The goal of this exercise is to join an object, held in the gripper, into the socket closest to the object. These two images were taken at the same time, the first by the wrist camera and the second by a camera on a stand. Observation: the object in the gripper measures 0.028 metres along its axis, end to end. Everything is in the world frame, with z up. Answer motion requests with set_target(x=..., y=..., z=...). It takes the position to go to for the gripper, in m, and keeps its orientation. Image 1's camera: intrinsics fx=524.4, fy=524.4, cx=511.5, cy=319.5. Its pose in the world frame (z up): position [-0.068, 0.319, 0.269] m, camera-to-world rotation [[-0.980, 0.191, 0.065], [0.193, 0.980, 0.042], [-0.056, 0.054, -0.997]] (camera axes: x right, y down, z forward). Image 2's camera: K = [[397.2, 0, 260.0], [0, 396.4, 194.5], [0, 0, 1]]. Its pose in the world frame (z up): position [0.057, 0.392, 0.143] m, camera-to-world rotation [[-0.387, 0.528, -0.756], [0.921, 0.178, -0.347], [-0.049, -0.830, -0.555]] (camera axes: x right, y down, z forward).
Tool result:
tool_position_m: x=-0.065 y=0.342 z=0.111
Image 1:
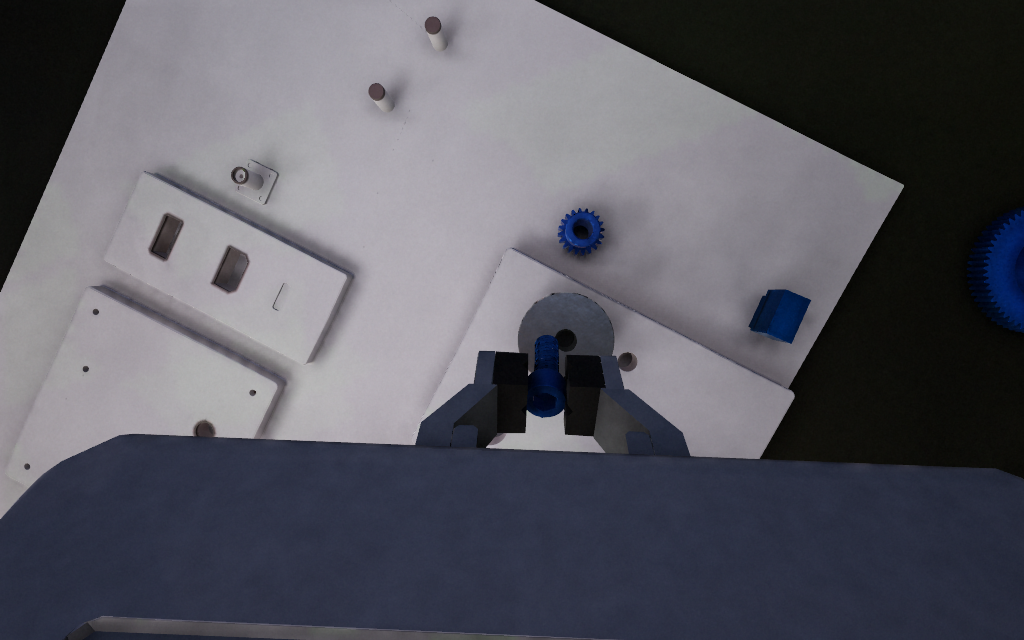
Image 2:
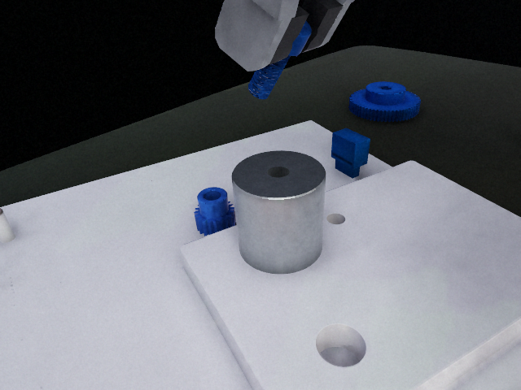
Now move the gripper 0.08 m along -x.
set_target(x=-0.145, y=0.342, z=0.111)

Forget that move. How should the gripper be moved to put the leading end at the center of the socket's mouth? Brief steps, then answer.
Now at x=-0.065 y=0.342 z=0.111
Move by x=-0.007 y=0.004 z=-0.036
x: -0.065 - 0.007 = -0.072
y: 0.342 + 0.004 = 0.346
z: 0.111 - 0.036 = 0.075
Answer: set_target(x=-0.072, y=0.346, z=0.075)
